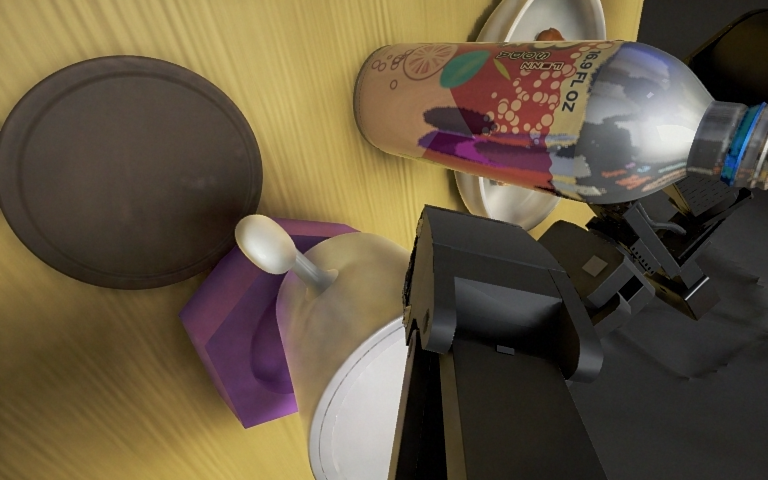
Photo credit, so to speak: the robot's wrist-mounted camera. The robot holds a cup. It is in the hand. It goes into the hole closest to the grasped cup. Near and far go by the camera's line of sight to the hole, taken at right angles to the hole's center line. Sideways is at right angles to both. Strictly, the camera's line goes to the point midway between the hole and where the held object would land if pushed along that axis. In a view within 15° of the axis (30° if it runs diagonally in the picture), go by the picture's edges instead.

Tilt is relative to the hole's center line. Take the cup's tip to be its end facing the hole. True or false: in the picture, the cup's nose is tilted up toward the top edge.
True

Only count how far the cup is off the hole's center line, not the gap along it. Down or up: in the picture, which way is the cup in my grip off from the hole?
up

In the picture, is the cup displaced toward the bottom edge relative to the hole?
No

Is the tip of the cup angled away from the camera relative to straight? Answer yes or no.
yes

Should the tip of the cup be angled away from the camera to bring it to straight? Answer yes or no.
no

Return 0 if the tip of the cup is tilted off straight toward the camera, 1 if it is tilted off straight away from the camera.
1
